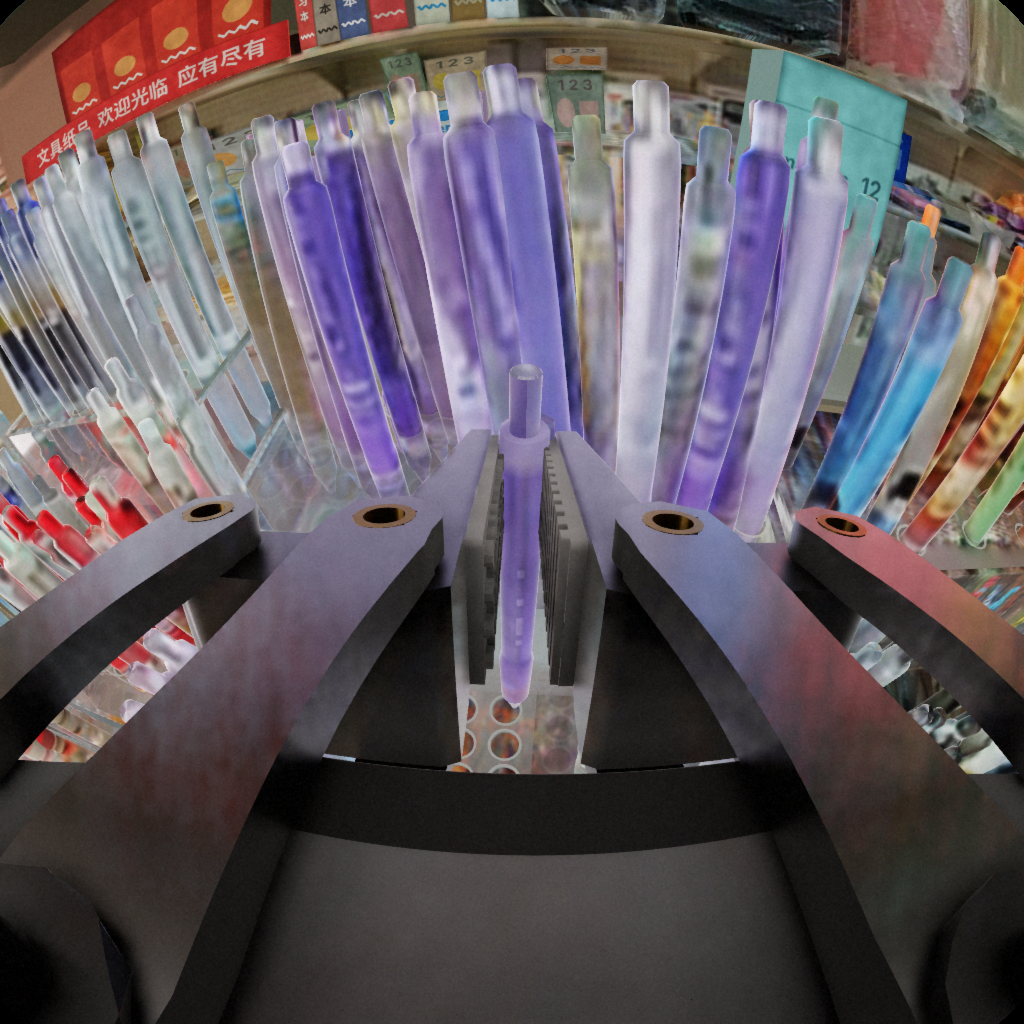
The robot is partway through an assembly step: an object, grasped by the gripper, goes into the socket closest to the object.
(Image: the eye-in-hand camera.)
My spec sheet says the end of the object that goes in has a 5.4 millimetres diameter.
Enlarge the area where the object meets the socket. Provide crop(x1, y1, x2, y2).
crop(440, 660, 540, 760)
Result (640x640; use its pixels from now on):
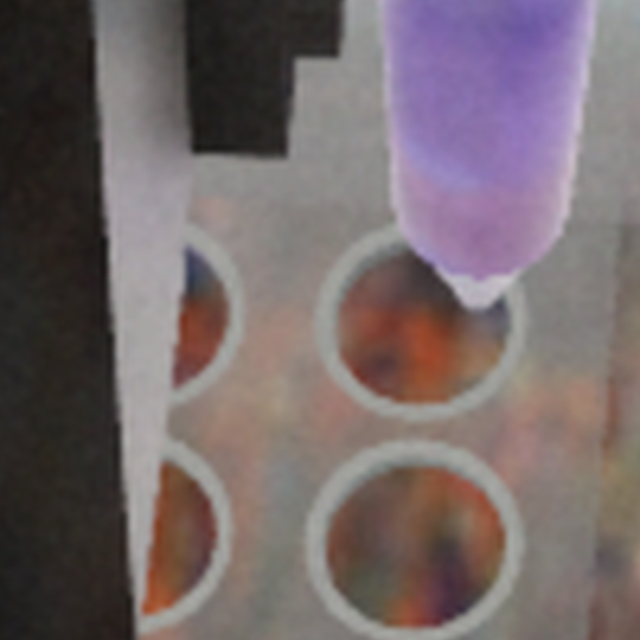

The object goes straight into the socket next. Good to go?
Not yet. Tilt the object's back end 5° left and 6° to the near side, pivoting on its bottom. Shift the object 4 mm left. Then slide it straight in.
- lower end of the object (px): (477, 301)
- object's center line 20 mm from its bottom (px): (482, 171)
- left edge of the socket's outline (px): (332, 336)
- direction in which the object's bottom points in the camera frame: [-0.01, 0.71, 0.70]
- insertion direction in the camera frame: [0.05, 0.62, 0.78]
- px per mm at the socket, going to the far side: 14.5
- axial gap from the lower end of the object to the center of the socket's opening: 4 mm
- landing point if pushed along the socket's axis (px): (480, 319)
